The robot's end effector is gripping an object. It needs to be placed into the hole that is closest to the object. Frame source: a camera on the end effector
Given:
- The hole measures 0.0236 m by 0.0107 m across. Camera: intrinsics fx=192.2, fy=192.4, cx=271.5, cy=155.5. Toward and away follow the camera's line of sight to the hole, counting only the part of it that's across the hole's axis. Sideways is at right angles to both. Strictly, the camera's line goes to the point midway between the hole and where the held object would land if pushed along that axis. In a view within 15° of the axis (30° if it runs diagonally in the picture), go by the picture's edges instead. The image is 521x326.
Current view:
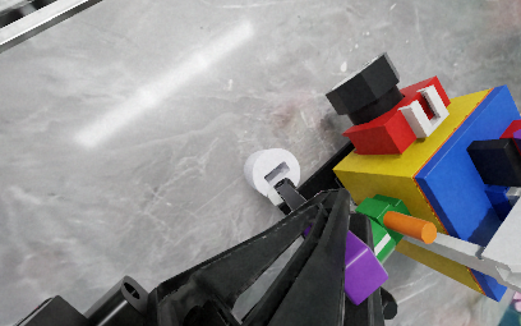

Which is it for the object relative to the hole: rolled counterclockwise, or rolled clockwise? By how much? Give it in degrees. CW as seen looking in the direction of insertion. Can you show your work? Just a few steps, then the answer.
Across its leading end, its midline runs from (272, 192) to (285, 182)
Matched to the hole, that would run from (272, 192) to (285, 182)
So it's rolled about 0°
Final answer: 0 degrees
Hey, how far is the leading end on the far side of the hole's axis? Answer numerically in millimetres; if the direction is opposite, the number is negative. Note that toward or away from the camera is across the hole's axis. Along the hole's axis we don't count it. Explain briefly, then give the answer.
Leading end at (279, 187), hole at (277, 173)
Gap along the axis ≈ 1.8 mm
Pushed straight in, it lands at (278, 187)
Its miss has a component of 5.7 px away from the camera
Scale that way ≈ 1.08 px/mm
Offset = 5.7 / 1.08 = 5.3 mm
Final answer: 5.3
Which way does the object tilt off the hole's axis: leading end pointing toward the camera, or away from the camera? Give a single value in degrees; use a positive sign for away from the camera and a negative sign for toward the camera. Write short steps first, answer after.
Leading end at (279, 187)
50 mm back along its center line: (295, 207)
If it were straight, that would be at (305, 199)
The difference has a component of 6.5 px toward the camera
At about 1.47 px/mm, that's 6.5 / 1.47 = 4.4 mm
Its back end leans asin(4.4 / 50) = 5° that way, so its leading end points away from the camera
Final answer: 5
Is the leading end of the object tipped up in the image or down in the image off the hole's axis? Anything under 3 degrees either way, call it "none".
Up
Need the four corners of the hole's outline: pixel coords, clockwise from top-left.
(263, 177), (284, 160), (290, 169), (270, 186)
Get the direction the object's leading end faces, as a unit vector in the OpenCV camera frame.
[-0.16, -0.08, 0.98]
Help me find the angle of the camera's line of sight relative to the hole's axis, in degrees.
19
